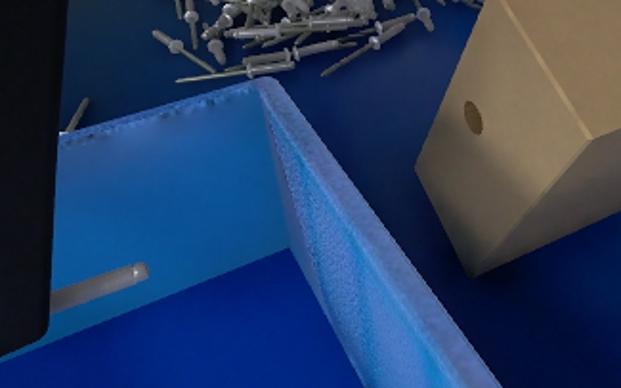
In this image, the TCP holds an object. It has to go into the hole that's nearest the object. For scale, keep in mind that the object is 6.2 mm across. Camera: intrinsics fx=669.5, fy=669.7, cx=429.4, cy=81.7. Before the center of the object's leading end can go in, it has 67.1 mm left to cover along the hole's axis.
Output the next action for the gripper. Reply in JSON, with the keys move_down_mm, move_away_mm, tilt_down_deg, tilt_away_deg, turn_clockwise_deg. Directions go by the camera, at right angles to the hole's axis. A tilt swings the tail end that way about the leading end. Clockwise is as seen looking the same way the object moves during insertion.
{"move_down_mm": -6.1, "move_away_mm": 2.8, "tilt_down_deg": 1, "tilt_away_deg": 1, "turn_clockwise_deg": 0}
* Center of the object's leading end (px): (149, 268)
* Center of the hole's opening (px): (473, 117)
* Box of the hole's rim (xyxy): [463, 100, 482, 135]
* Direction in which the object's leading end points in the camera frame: [0.88, -0.26, 0.40]
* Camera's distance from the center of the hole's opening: 14.2 cm
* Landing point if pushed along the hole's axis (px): (488, 143)
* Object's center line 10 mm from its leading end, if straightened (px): (85, 292)
